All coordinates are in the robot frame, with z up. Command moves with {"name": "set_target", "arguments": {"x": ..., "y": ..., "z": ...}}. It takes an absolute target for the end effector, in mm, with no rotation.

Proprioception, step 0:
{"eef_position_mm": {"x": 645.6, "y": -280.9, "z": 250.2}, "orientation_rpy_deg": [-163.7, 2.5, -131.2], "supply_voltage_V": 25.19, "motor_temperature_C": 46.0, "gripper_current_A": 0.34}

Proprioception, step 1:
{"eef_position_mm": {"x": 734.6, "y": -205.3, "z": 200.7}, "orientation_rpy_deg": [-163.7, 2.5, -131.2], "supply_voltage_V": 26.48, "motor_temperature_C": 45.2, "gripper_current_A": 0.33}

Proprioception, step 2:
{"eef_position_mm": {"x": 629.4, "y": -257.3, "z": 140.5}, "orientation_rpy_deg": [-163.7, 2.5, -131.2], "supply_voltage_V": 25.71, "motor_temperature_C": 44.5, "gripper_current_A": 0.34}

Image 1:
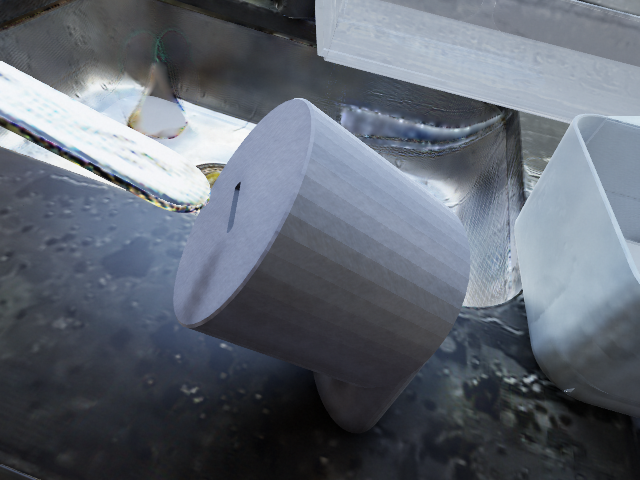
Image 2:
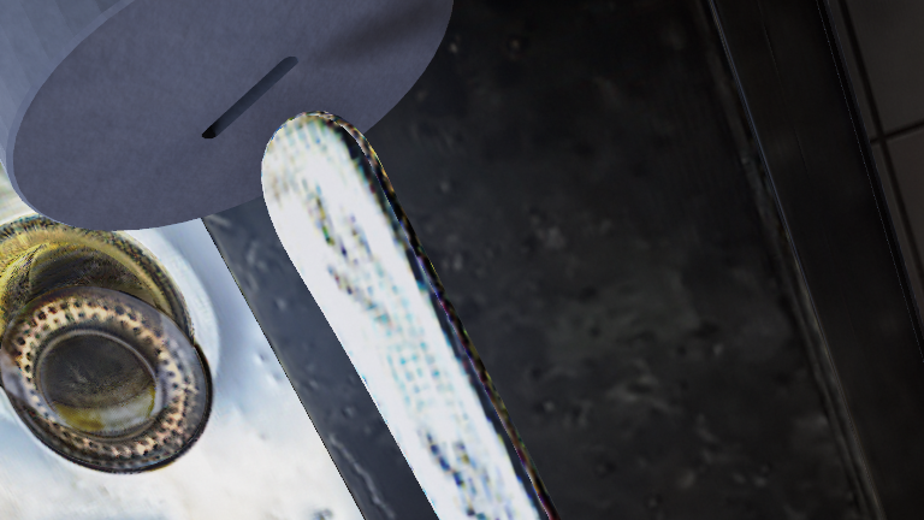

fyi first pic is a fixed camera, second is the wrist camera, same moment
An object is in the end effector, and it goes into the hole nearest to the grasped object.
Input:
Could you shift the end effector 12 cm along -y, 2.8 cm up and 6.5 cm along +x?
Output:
{"name": "set_target", "arguments": {"x": 694.4, "y": -377.3, "z": 168.5}}
